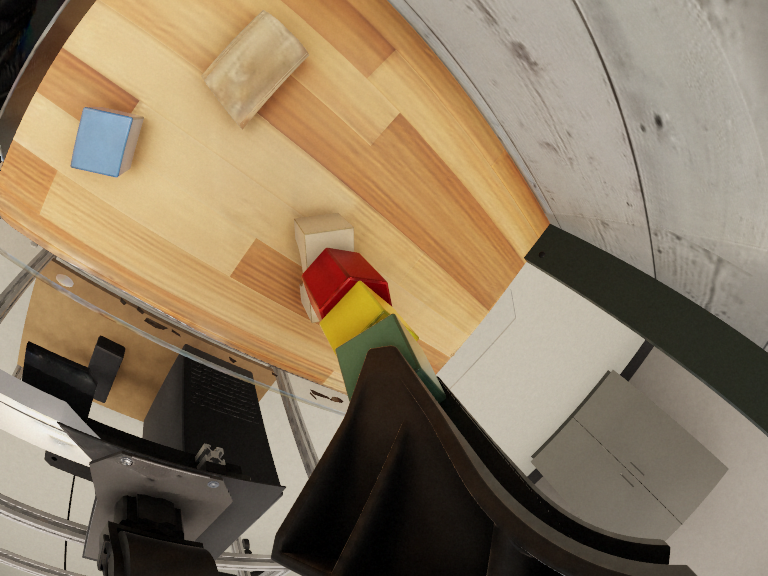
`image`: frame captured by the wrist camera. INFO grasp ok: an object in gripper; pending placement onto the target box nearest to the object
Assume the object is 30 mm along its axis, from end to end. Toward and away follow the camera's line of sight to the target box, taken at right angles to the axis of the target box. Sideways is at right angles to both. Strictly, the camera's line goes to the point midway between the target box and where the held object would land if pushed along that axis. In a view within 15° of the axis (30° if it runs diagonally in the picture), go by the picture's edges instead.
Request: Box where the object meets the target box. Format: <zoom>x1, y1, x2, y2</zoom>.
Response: <zoom>280, 240, 460, 420</zoom>
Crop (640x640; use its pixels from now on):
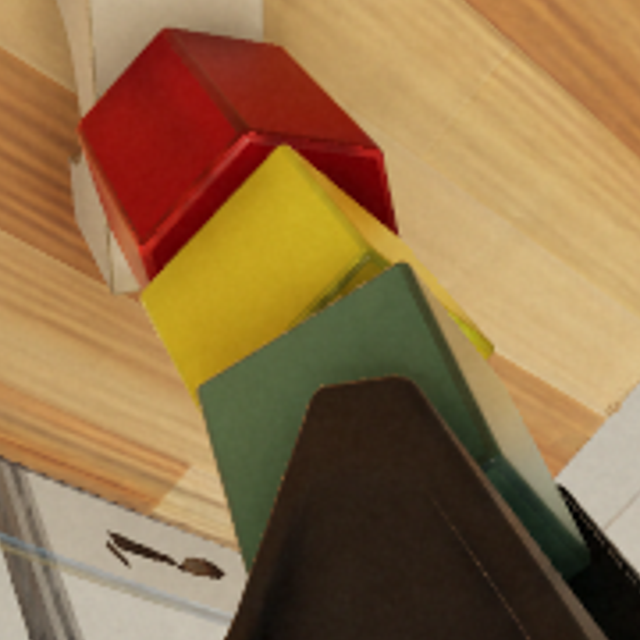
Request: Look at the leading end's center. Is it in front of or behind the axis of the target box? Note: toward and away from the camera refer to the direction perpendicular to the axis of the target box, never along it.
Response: In front
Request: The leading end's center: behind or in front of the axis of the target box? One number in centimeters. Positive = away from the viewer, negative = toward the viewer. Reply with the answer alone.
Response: -0.54
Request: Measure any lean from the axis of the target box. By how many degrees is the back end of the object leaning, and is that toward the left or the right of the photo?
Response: 10°, toward the left.
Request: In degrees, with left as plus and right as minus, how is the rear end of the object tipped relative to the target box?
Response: +10°
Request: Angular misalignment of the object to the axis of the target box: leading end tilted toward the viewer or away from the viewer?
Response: Toward
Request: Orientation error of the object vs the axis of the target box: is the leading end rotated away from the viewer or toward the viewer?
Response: Toward
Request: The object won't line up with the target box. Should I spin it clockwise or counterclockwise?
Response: Spin it 9° counterclockwise.
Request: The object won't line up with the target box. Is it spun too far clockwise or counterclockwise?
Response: It's spun 9° too far clockwise.
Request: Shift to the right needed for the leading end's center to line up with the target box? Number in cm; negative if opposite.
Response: 0.01
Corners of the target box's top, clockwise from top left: (373, 249), (500, 354), (346, 506), (203, 422)
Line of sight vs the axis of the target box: 46°
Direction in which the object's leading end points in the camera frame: [-0.29, -0.58, 0.76]
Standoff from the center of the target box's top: 0.45 cm
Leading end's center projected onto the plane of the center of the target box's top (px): (340, 363)
